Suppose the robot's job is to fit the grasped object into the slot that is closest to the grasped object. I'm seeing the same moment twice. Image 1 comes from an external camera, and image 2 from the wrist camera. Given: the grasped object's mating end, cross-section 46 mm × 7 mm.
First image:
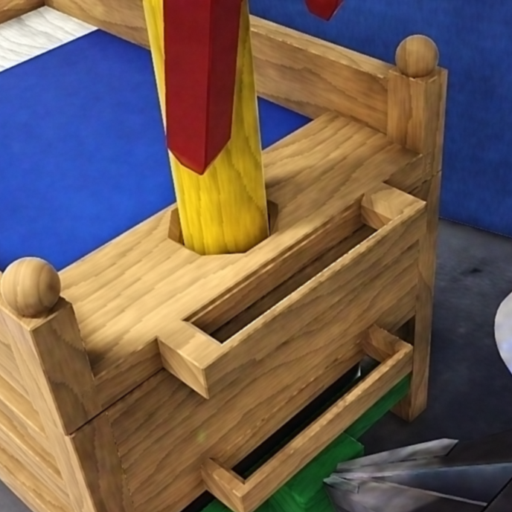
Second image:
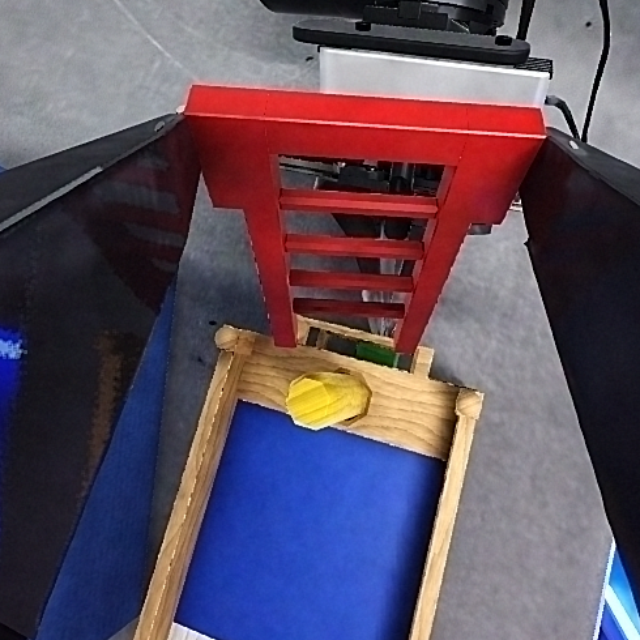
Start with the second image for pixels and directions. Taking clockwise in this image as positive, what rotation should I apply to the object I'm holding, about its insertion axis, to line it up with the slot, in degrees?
+14°

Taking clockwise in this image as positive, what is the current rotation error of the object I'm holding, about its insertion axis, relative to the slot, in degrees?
-14°

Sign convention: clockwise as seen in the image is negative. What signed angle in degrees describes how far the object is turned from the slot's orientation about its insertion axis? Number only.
14

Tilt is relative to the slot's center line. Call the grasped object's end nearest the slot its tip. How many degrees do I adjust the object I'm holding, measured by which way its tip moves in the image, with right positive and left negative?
13°

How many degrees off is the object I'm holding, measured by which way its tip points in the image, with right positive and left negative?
-13°

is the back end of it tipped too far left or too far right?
right

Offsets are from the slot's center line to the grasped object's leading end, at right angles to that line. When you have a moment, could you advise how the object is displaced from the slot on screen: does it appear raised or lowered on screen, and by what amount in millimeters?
Lowered, 2.4 mm

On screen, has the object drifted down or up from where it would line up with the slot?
Down

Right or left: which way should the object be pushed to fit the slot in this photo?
It should be pushed to the left.

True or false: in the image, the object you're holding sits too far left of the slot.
False

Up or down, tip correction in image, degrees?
Up 18°

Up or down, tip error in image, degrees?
Down 18°

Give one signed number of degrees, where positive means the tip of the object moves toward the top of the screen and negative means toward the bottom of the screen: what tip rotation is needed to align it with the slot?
18
